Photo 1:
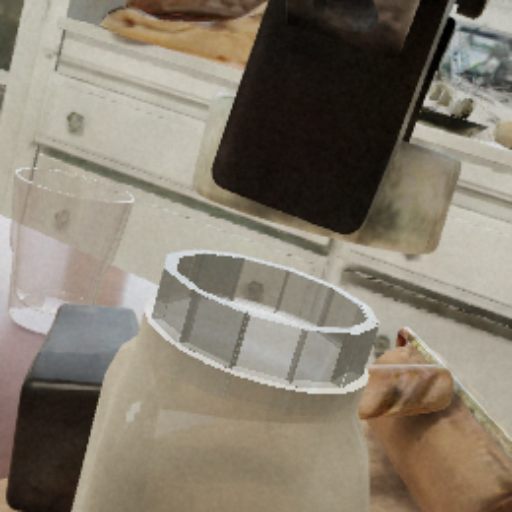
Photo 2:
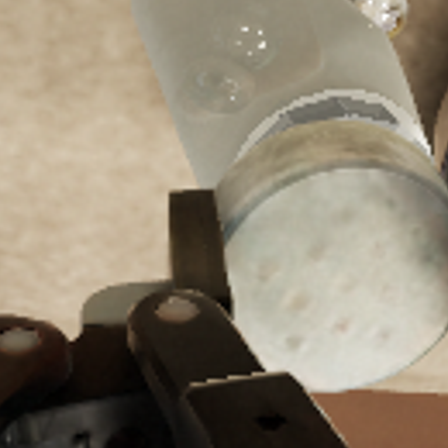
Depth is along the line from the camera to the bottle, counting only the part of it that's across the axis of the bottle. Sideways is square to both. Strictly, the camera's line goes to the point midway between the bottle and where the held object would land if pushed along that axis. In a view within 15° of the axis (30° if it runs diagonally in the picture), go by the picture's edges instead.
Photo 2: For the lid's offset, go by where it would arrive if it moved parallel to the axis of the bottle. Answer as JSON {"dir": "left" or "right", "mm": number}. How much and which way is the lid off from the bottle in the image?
{"dir": "left", "mm": 4.6}
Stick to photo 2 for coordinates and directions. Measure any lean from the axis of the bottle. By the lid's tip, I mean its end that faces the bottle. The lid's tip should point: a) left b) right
a
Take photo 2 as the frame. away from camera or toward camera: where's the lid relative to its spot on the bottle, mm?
toward camera, 4.9 mm
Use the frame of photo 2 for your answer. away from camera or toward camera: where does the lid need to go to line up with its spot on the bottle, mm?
away from camera, 4.9 mm
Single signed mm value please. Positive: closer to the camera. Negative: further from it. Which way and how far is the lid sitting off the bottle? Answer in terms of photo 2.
4.9
